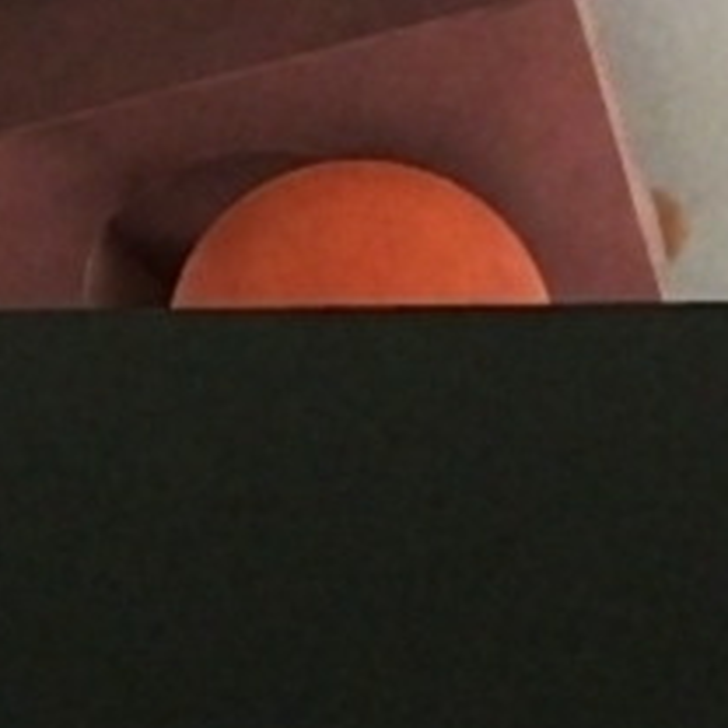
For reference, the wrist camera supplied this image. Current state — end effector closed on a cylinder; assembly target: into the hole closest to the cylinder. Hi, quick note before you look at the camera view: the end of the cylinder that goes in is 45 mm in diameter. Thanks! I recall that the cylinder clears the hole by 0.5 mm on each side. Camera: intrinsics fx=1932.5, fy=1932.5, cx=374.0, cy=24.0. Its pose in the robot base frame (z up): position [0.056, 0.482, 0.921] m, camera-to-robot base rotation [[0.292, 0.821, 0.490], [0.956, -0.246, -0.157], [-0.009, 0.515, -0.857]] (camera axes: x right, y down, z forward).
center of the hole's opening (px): [274, 311]
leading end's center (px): [362, 348]
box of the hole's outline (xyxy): [84, 151, 464, 455]
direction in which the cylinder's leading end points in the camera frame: [0.00, -0.21, 0.98]
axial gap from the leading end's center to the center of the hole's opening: 9.1 mm
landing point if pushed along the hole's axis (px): [363, 297]

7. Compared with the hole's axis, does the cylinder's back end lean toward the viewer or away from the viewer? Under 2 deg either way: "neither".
toward

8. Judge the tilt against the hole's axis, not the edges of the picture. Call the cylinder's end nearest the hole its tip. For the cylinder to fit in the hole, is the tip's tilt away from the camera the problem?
Yes

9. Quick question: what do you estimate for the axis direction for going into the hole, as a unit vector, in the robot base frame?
[0.00, 0.00, -1.00]

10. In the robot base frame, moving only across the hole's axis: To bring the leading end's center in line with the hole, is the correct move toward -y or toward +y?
-y

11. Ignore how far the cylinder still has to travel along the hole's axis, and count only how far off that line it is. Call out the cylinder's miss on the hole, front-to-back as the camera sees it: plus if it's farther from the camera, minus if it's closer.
-2.7 mm

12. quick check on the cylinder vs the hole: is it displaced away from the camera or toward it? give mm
toward the camera, 2.7 mm
